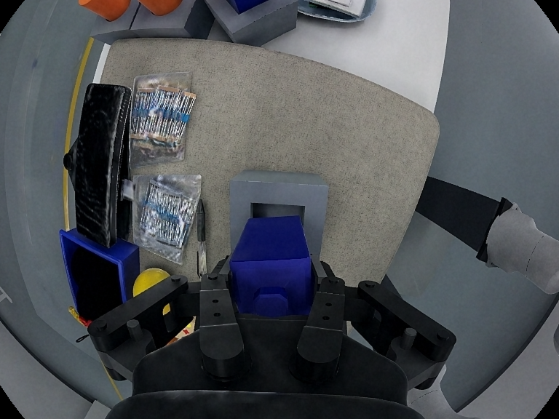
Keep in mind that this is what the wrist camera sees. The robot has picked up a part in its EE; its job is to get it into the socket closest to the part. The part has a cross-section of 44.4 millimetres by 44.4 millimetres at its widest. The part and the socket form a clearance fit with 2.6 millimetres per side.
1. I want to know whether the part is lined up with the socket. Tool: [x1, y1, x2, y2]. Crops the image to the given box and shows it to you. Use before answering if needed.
[160, 190, 340, 370]
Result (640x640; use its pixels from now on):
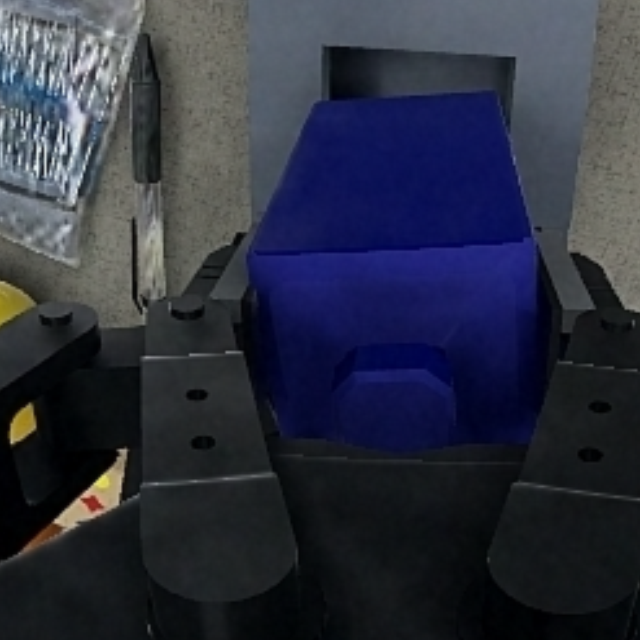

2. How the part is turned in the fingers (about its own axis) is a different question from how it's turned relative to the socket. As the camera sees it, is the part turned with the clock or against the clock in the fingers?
against

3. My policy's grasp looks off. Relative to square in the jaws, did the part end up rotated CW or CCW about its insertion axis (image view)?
CCW

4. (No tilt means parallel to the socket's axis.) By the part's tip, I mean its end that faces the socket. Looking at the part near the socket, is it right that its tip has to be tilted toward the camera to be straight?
Yes

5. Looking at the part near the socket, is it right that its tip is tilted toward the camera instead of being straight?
No

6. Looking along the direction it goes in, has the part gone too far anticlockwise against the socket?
Yes

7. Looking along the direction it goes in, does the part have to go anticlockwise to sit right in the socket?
No

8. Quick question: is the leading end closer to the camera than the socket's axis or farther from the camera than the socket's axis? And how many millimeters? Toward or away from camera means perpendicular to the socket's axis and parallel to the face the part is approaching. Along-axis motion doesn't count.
5 mm farther

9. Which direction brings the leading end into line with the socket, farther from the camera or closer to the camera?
closer

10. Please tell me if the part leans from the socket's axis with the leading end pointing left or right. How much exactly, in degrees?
1 deg left

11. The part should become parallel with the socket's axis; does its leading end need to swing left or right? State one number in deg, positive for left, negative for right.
-1

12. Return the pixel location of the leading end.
[411, 180]

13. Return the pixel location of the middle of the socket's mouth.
[414, 140]

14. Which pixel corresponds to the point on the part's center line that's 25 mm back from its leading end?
[408, 224]

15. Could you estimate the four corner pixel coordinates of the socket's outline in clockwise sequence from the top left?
[321, 44], [517, 55], [500, 228], [319, 217]

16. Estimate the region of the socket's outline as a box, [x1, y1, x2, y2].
[319, 44, 517, 228]

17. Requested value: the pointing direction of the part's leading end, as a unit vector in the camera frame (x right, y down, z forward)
[0.01, -0.26, 0.96]

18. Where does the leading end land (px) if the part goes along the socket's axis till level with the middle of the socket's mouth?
[413, 157]

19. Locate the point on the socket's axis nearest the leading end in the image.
[412, 162]
